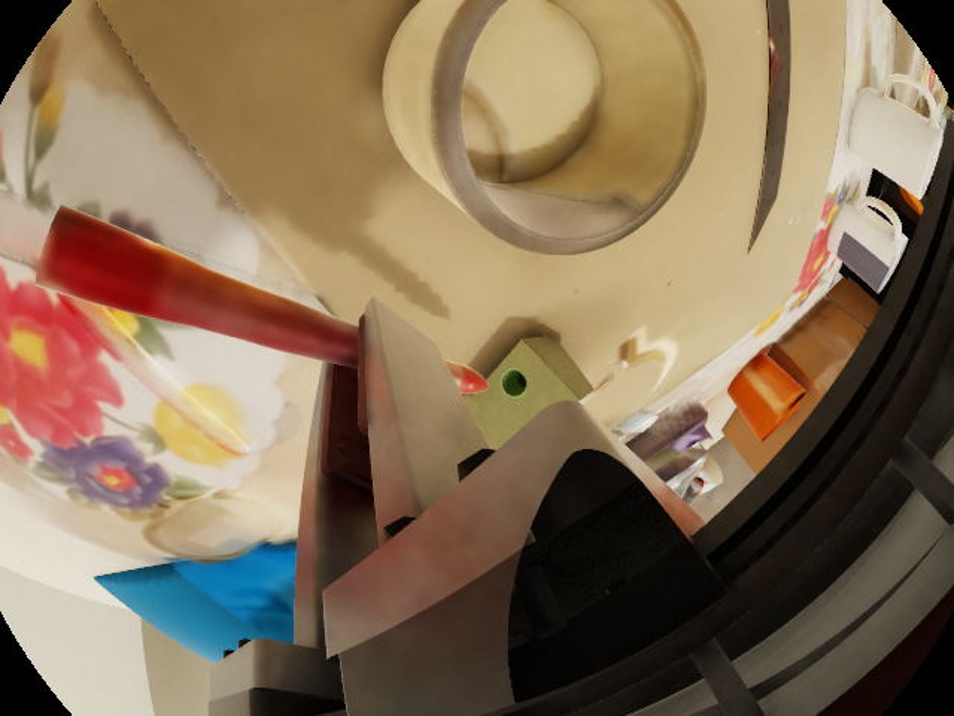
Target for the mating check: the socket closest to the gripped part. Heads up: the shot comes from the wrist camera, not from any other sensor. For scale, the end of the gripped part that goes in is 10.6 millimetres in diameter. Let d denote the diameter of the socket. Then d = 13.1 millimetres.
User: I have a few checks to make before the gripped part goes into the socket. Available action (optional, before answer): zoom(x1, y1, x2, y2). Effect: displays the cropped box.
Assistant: zoom(430, 300, 580, 450)
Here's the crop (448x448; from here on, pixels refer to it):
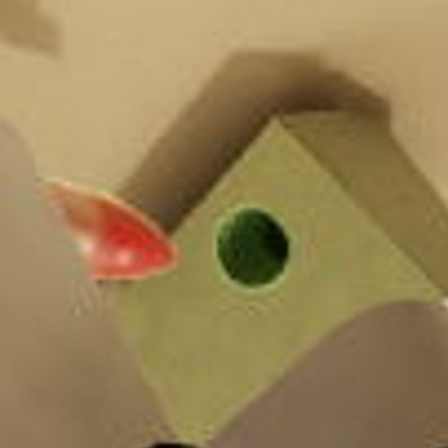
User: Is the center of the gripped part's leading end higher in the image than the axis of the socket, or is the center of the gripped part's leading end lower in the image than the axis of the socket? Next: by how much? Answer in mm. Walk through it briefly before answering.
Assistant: Leading end at [164, 256], socket at [252, 248]
Gap along the axis ≈ 32.0 mm
Pushed straight in, it lands at [255, 228]
Its miss has a component of 17.8 px toward the top of the picture
Scale that way ≈ 5.97 px/mm
Offset = 17.8 / 5.97 = 3.0 mm
Answer: 3.0 mm higher
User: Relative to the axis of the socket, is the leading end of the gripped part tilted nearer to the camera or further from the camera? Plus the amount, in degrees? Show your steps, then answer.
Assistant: Leading end at [164, 256]
20 mm back along its center line: [98, 237]
If it were straight, that would be at [88, 279]
The difference has a component of 19.5 px nearer to the camera
At about 6.64 px/mm, that's 19.5 / 6.64 = 2.9 mm
Its back end leans asin(2.9 / 20) = 8° that way, so its leading end points further from the camera
Answer: 8° further
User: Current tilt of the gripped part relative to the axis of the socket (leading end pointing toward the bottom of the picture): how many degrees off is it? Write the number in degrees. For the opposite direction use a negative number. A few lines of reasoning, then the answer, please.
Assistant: Leading end at [164, 256]
20 mm back along its center line: [98, 237]
If it were straight, that would be at [88, 279]
The difference has a component of 36.1 px toward the top of the picture
At about 7.95 px/mm, that's 36.1 / 7.95 = 4.5 mm
Its back end leans asin(4.5 / 20) = 13° that way, so its leading end points toward the bottom of the picture
Answer: +13
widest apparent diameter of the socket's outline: 80 px
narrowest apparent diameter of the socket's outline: 71 px
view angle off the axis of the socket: 25°
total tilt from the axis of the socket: 16°
